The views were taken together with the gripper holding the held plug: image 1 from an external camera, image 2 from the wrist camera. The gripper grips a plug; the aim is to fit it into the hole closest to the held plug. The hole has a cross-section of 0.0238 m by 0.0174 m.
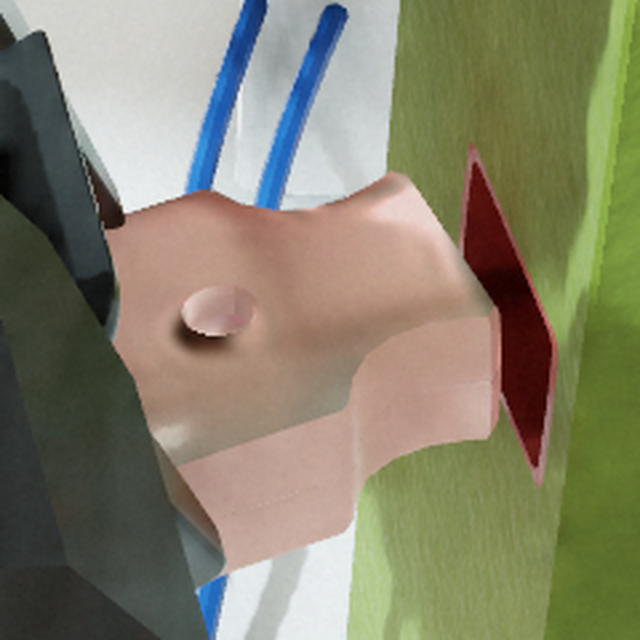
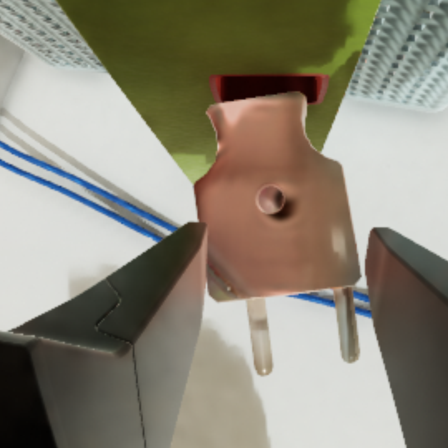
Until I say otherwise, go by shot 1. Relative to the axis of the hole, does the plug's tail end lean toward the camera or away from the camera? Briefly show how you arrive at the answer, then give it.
Leading end at (456, 300)
20 mm back along its center line: (244, 356)
If it were straight, that would be at (235, 337)
The difference has a component of 4.0 px toward the camera
At about 2.39 px/mm, that's 4.0 / 2.39 = 1.7 mm
Its tail end leans asin(1.7 / 20) = 5° that way, so its leading end points away from the camera
So: Toward
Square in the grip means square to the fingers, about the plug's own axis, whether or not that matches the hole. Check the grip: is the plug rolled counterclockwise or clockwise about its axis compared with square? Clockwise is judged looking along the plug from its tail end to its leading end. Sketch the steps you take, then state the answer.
Across its leading end, its midline runs from (453, 363) to (459, 234)
Square in the fingers, that would run from (448, 355) to (464, 243)
So it's rolled about 8° counterclockwise
So: Counterclockwise
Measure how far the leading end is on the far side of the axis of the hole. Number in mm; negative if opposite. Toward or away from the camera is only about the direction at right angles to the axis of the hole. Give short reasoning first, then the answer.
Shot 1: leading end at (456, 300), hole at (505, 314)
Shot 2: leading end at (257, 105), hole at (269, 90)
Let g be the gap along the axis, d the offset away from shot 1's camera, and s the offset downward in shot 1
s ≈ -2.0 mm
In shot 1 it looks 4.0 mm out along the axis: 0.97 g + 0.26 d = 4.0
In shot 2 it looks -2.6 mm across the axis (right is positive): -0.67 d + 0.74 s = -2.6
Solving: g = 3.7 mm, d = 1.7 mm
So: 1.7
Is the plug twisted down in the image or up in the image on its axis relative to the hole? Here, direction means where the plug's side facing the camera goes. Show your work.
Across its leading end, its midline runs from (453, 363) to (459, 234)
Matched to the hole, that would run from (450, 358) to (463, 240)
So it's rolled about 6° up in the image
So: Up
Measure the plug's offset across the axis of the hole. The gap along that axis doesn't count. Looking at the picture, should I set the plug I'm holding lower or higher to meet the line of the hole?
lower
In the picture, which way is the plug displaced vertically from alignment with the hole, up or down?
Up
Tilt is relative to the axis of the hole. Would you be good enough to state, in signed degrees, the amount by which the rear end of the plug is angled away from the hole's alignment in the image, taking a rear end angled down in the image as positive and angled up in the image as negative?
+5°
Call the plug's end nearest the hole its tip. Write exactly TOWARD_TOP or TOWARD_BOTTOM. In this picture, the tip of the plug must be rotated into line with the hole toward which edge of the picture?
TOWARD_BOTTOM
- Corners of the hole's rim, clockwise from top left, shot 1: (472, 151), (554, 343), (537, 478), (459, 287)
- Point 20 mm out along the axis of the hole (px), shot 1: (284, 352)
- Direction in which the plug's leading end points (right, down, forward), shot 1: [0.88, -0.25, 0.39]
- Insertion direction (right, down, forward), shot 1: [0.93, -0.17, 0.32]
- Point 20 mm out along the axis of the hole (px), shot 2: (269, 176)
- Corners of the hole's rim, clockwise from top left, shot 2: (213, 76), (324, 75), (317, 102), (220, 103)
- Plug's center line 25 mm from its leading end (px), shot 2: (271, 214)
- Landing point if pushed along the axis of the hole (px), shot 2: (257, 90)
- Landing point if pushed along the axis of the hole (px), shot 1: (496, 293)
